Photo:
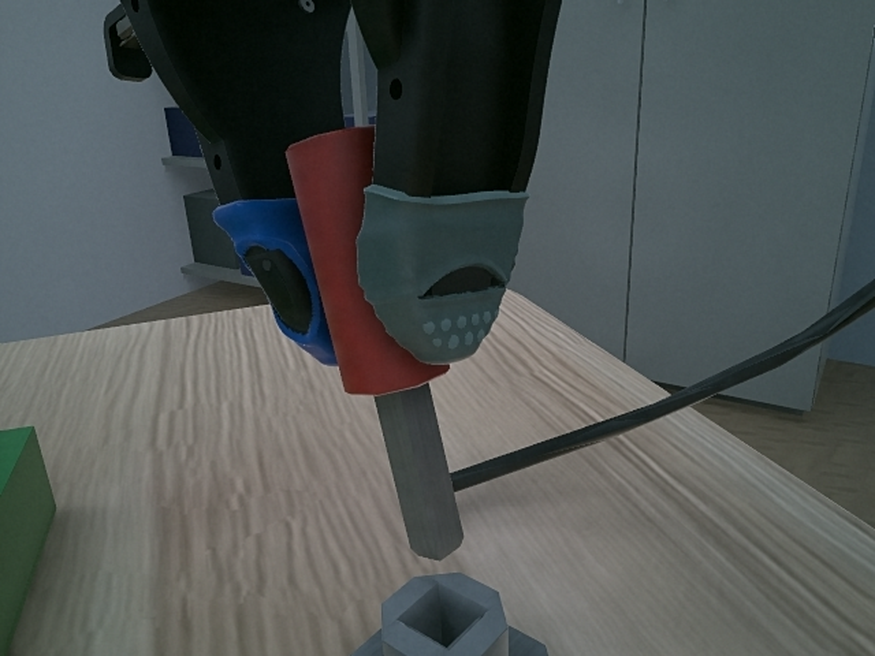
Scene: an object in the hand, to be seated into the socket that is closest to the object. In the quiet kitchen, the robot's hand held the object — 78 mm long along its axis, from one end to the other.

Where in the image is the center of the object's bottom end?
[439, 552]
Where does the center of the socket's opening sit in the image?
[442, 614]
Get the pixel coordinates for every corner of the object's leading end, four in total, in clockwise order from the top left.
[413, 557], [438, 540], [465, 546], [440, 564]
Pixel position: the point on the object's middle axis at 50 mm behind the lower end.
[378, 294]
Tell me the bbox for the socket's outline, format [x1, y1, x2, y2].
[399, 584, 485, 648]
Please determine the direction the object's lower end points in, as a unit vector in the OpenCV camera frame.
[0.22, 0.96, 0.15]
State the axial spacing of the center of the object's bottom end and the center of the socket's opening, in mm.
15 mm
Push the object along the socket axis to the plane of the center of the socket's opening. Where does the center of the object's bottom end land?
[442, 613]
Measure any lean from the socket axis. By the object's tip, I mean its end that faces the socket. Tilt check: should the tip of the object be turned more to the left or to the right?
left
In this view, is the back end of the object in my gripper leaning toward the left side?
Yes
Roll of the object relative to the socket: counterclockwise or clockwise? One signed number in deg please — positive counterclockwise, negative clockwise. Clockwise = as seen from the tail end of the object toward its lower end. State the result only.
-2.0
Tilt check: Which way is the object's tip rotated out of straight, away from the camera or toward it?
The tip is rotated 12.5° toward the camera.
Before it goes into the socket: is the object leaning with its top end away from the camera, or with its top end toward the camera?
away
